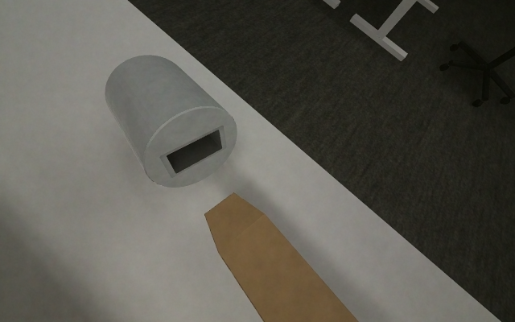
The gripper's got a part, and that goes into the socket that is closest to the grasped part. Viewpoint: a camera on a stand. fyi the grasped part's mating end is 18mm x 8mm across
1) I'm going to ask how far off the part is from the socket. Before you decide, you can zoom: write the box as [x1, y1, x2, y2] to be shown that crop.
[80, 52, 350, 322]
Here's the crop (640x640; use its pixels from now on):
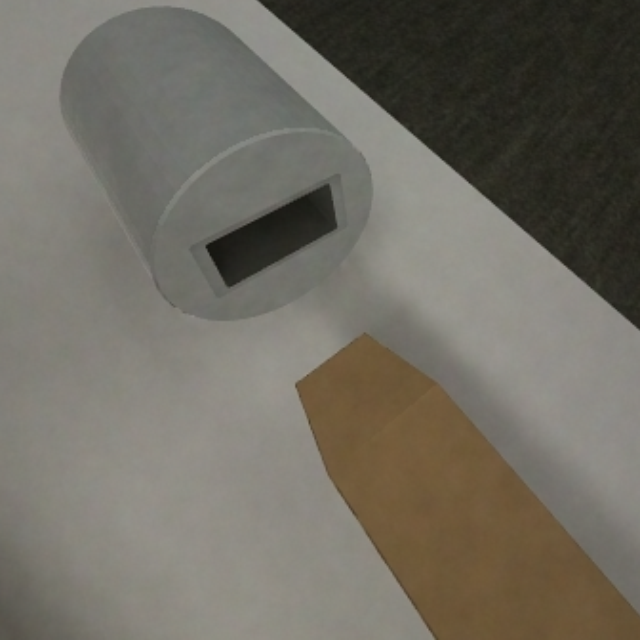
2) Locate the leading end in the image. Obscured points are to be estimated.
(331, 359)
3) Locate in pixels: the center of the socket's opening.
(278, 235)
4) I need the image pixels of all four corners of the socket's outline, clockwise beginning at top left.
(204, 245), (329, 182), (337, 228), (227, 288)
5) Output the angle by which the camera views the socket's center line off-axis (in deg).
50
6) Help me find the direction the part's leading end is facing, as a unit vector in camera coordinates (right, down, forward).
[-0.63, -0.63, 0.45]
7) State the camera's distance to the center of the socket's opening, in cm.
8.3 cm
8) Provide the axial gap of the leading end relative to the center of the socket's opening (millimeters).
21.3
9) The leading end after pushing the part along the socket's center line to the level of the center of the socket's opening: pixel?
(263, 268)
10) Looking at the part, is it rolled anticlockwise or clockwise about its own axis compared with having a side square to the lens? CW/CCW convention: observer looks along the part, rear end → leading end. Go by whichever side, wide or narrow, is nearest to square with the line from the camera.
Clockwise
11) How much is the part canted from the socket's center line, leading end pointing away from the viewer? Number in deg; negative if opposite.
-1
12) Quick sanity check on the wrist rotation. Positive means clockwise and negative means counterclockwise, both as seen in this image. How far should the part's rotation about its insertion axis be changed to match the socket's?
5°
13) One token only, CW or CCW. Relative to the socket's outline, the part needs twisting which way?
CW
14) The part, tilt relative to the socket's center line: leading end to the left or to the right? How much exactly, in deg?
0°
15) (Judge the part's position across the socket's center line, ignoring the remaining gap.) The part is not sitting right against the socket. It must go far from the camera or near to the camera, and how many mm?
Near to the camera, by 4.6 mm.
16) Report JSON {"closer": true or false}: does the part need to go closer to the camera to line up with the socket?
{"closer": true}
